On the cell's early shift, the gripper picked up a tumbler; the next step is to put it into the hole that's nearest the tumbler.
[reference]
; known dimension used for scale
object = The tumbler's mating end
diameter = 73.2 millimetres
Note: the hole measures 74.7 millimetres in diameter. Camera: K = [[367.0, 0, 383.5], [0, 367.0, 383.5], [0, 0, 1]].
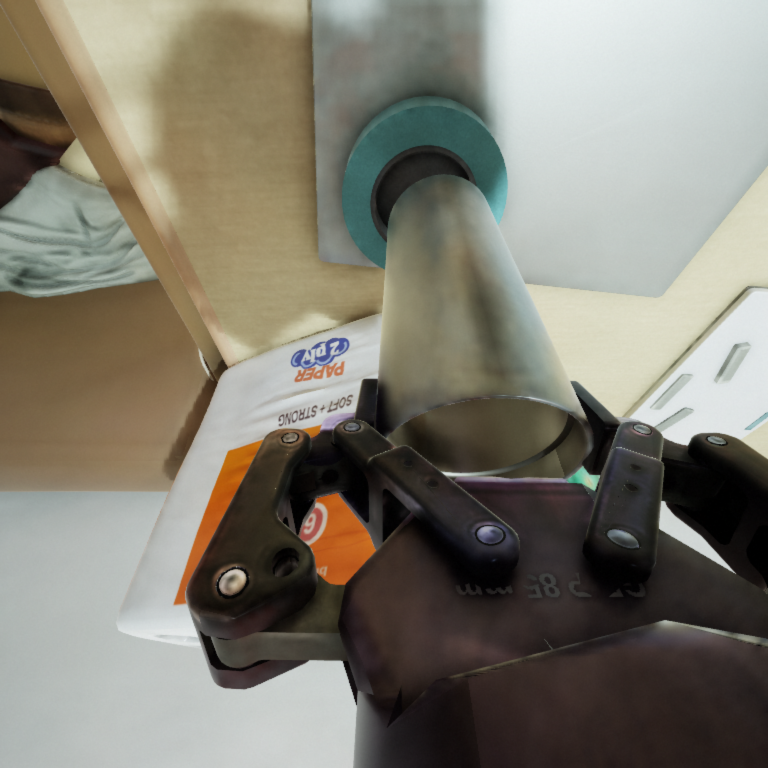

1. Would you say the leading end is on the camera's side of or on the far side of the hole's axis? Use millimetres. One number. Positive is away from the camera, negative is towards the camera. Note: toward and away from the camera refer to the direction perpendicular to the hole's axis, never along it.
5.2
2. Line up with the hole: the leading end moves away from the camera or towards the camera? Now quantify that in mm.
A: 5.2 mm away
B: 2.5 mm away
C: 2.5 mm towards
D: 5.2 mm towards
D
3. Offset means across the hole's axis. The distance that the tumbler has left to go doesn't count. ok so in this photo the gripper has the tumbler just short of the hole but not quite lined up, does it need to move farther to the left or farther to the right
farther to the left
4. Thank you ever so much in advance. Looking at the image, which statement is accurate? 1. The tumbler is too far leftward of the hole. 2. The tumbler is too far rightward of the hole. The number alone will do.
2
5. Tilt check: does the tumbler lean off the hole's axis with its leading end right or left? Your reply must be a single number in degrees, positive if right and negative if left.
0
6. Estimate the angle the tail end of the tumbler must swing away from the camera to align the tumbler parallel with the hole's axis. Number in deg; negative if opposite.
0
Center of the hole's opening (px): [423, 206]
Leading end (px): [438, 228]
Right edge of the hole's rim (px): [473, 194]
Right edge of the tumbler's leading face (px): [489, 217]
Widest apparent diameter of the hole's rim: 103 px
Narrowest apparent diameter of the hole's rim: 95 px
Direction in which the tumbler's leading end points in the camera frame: [0.02, -0.75, 0.66]
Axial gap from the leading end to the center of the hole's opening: 29.5 mm
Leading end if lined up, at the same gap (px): [425, 224]
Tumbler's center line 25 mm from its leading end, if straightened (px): [441, 245]
